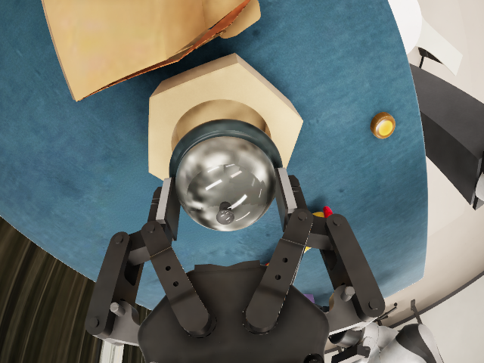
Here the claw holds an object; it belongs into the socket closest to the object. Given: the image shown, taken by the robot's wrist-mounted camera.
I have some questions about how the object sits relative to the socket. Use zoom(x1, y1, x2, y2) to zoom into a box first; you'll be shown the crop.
zoom(90, 40, 320, 270)
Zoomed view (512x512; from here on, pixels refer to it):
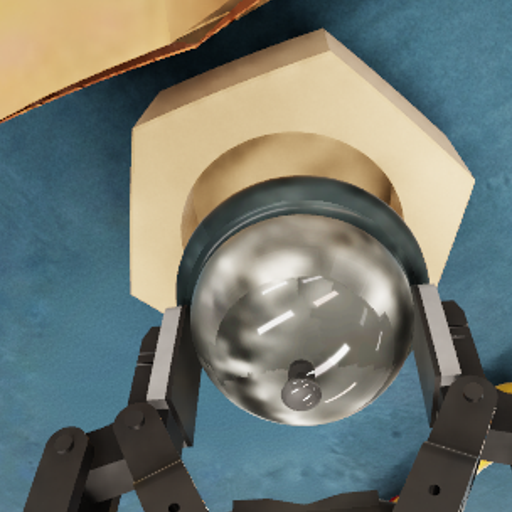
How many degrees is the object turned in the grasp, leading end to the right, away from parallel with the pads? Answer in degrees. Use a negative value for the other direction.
0
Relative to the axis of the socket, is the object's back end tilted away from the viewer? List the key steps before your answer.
If it were straight, the object would be seen about 37° from end-on
It's seen about 27° from end-on
Its back end leans 37 - 27 = 10° toward the viewer, so its leading end points away from the viewer
Answer: No
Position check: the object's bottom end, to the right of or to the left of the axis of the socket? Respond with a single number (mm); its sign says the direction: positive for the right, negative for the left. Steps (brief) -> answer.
Leading end at [302, 298], socket at [292, 238]
Gap along the axis ≈ 34.2 mm
Pushed straight in, it lands at [300, 243]
Its miss has a component of 7.6 px to the right
Scale that way ≈ 2.7 px/mm
Offset = 7.6 / 2.7 = 2.8 mm
Answer: +2.8
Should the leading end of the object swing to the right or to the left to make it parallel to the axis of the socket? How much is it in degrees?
Left, 2 deg
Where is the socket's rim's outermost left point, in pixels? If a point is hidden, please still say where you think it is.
[181, 242]
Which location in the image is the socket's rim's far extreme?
[295, 325]
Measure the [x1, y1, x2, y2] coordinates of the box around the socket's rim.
[180, 132, 404, 324]
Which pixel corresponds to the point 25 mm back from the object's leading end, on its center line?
[302, 338]
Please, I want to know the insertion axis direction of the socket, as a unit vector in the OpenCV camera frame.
[-0.08, -0.62, 0.78]
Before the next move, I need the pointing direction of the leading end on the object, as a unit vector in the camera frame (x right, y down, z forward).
[-0.05, -0.48, 0.88]
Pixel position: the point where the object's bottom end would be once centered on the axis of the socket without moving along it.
[293, 293]
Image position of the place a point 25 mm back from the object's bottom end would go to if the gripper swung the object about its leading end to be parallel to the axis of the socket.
[305, 350]
